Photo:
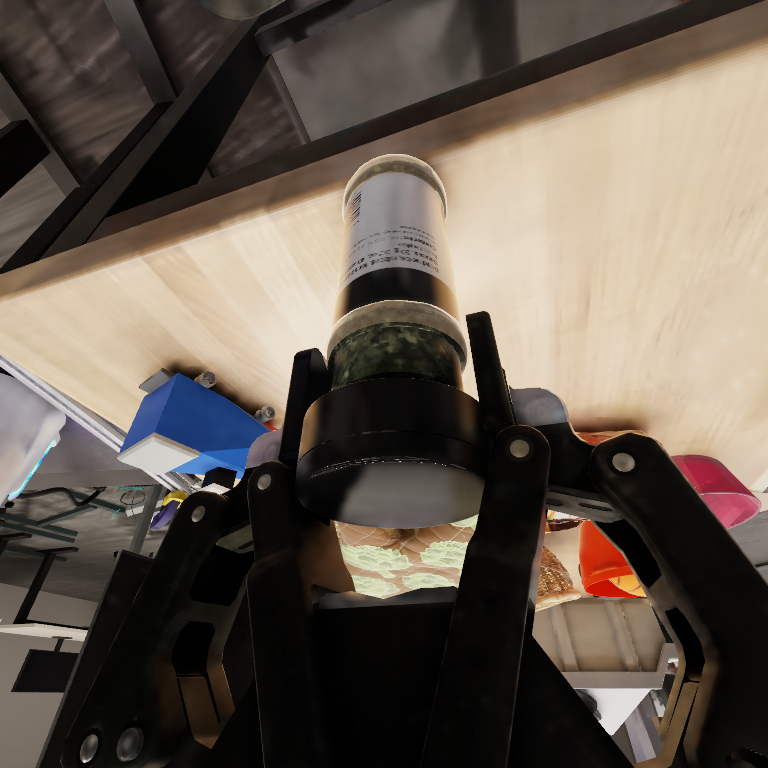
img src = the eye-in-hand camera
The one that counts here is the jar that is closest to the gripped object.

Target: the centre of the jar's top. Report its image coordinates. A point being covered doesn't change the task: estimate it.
(397, 414)

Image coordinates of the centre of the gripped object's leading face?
(396, 430)

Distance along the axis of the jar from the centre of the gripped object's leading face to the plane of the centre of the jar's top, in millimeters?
11 mm

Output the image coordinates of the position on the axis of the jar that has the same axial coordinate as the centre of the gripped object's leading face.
(397, 445)

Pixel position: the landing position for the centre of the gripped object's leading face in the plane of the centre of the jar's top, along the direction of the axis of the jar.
(395, 398)

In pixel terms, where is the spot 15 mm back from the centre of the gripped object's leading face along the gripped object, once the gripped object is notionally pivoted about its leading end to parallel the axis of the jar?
(396, 482)

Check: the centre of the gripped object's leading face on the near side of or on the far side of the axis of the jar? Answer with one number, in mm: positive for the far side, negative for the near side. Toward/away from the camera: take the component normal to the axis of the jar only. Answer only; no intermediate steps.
-9

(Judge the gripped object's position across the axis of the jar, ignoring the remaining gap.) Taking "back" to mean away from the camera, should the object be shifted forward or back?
back

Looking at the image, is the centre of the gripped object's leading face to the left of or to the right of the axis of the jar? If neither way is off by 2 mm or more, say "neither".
neither

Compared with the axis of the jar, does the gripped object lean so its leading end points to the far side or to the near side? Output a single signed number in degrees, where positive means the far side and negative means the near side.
-3

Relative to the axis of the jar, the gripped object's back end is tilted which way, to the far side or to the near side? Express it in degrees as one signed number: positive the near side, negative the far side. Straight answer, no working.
-3

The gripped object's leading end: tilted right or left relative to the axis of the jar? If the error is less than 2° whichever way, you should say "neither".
neither

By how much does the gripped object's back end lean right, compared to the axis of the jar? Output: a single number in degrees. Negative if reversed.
0
